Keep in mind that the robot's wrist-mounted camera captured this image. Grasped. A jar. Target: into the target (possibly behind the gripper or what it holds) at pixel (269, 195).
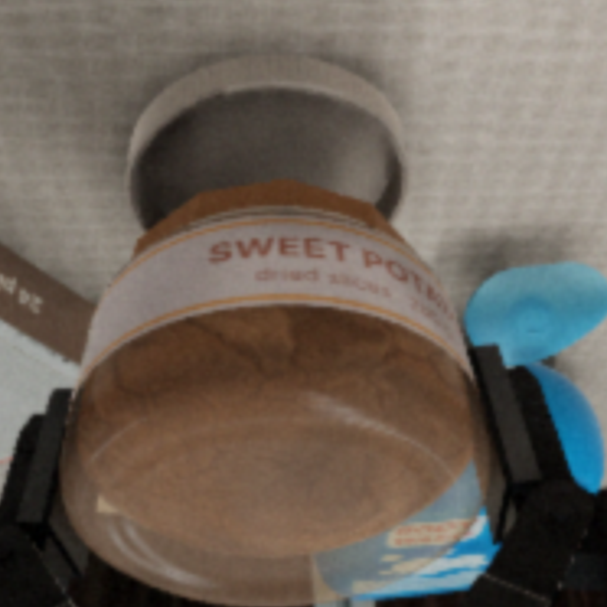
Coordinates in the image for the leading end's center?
[272, 309]
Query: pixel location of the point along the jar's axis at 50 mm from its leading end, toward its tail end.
[275, 474]
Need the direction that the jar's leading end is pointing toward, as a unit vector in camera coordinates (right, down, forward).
[0.04, -0.47, 0.88]
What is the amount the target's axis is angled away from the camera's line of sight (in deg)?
47°
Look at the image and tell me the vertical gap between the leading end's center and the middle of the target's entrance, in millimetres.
42 mm
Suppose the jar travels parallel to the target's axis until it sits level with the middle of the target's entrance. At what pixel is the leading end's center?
[267, 187]
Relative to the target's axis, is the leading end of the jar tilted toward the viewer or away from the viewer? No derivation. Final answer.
Away
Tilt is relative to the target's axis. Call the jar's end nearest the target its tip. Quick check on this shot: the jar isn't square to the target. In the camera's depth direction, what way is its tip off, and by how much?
Away from the camera, 13°
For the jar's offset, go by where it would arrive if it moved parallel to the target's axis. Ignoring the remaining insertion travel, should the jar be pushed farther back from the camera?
Yes.
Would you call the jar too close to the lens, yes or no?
Yes
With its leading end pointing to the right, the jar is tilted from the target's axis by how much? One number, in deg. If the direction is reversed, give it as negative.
1
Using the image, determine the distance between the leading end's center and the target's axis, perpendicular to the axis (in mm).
3 mm
